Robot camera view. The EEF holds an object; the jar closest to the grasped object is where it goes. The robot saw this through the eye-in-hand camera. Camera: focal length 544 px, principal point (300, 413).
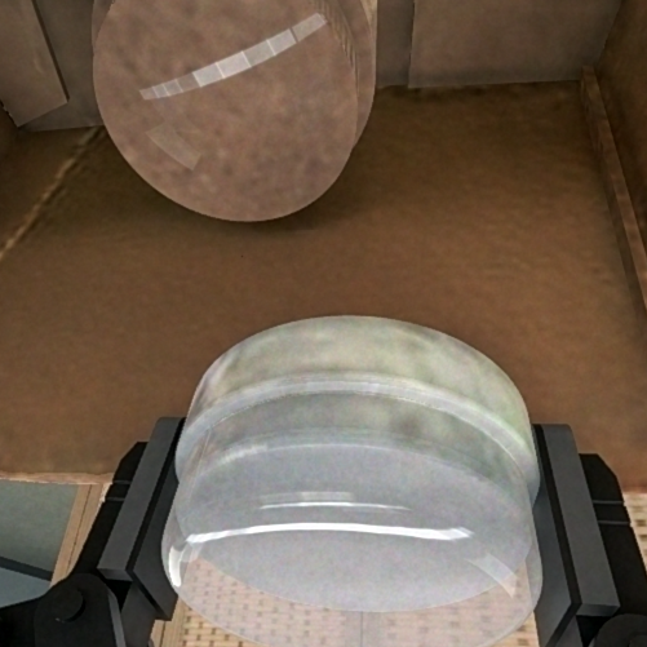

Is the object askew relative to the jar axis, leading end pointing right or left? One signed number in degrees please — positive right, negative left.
+4

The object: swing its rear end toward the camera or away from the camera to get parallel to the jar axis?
Away

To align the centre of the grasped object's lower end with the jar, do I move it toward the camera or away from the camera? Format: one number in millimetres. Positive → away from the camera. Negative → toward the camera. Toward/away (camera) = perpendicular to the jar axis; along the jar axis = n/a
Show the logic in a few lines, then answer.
Leading end at (353, 443), jar at (227, 118)
Gap along the axis ≈ 69.0 mm
Pushed straight on, it lands at (360, 220)
Its miss has a component of 82.1 px away from the camera
Scale that way ≈ 3.38 px/mm
Offset = 82.1 / 3.38 = 24.3 mm
Answer: -24.3
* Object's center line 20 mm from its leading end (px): (347, 525)
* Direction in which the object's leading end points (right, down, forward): [0.12, -0.76, 0.64]
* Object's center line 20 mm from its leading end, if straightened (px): (350, 534)
